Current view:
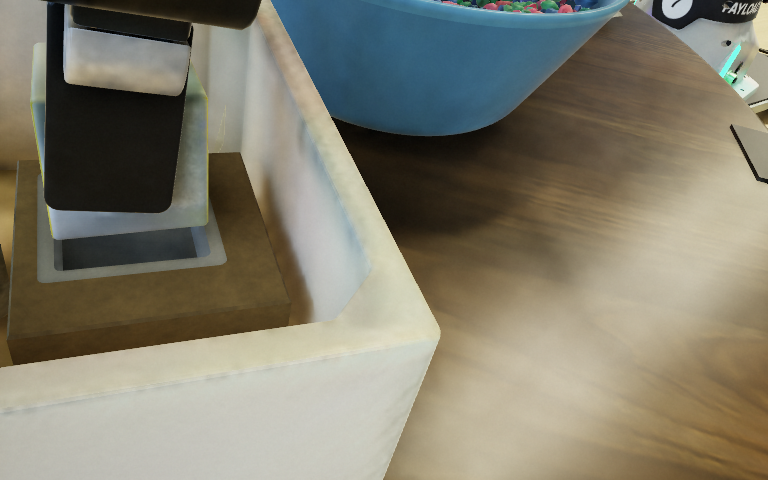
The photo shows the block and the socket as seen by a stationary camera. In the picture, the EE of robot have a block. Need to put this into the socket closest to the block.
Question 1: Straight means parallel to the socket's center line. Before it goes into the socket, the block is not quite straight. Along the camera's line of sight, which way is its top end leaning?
Away from the camera
